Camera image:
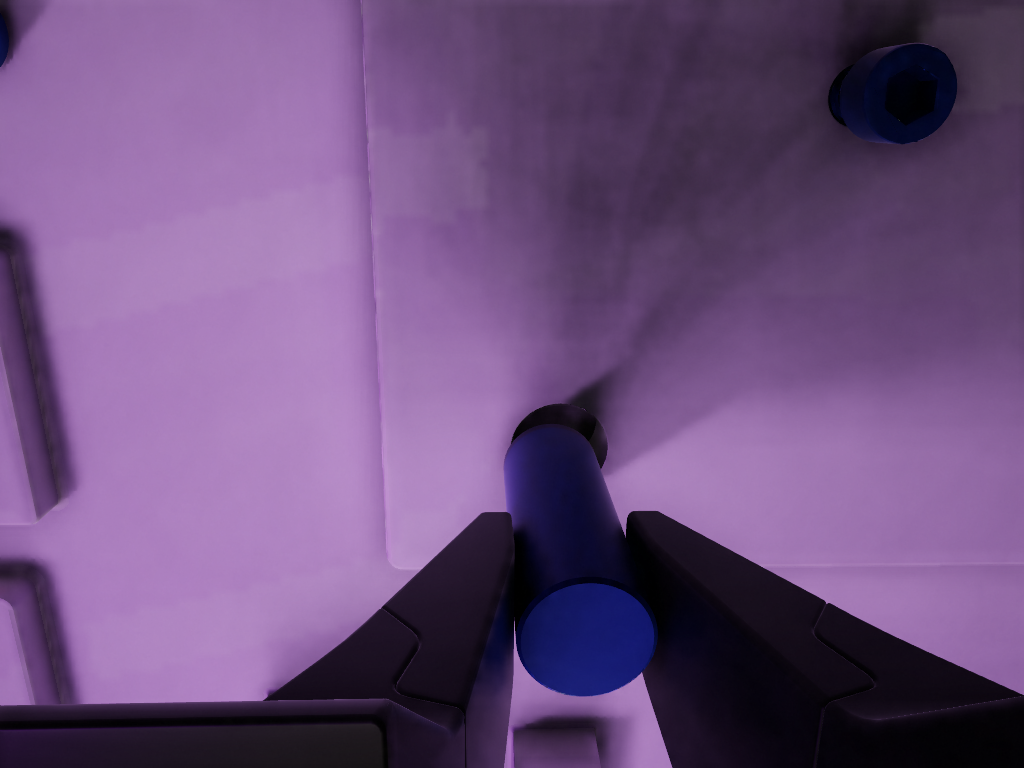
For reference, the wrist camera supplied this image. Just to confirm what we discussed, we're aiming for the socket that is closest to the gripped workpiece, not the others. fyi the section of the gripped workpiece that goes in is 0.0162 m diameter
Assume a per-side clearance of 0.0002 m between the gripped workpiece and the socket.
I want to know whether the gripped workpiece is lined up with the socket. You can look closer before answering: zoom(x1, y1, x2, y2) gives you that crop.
zoom(360, 320, 700, 660)
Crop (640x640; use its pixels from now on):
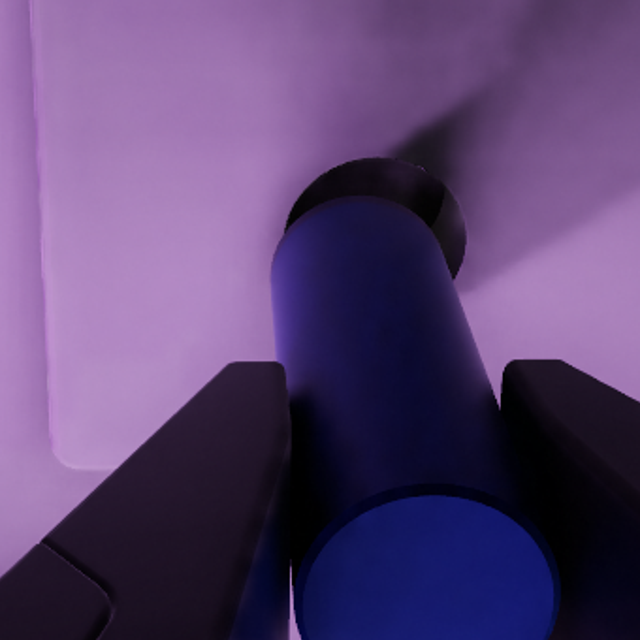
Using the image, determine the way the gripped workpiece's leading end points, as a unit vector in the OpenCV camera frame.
[-0.03, -0.31, 0.95]
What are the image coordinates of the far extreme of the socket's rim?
(391, 323)
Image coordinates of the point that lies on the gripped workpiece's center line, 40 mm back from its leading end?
(403, 522)
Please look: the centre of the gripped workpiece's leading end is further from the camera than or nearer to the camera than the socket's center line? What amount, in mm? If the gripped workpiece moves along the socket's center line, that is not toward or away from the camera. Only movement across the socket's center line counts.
Further, 1.8 mm
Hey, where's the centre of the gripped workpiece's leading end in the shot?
(357, 275)
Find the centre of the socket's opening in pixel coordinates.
(375, 243)
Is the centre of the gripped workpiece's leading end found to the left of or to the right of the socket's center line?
Left
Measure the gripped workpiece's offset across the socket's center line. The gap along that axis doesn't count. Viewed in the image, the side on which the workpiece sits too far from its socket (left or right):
Left
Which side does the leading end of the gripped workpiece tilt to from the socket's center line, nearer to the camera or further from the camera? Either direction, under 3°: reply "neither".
neither
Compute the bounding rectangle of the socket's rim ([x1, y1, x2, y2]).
[285, 158, 465, 325]
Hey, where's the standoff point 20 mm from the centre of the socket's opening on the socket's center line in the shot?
(398, 345)
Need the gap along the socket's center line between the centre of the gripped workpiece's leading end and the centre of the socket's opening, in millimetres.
2.2 mm
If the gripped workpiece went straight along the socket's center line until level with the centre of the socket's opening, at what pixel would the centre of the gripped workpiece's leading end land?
(355, 265)
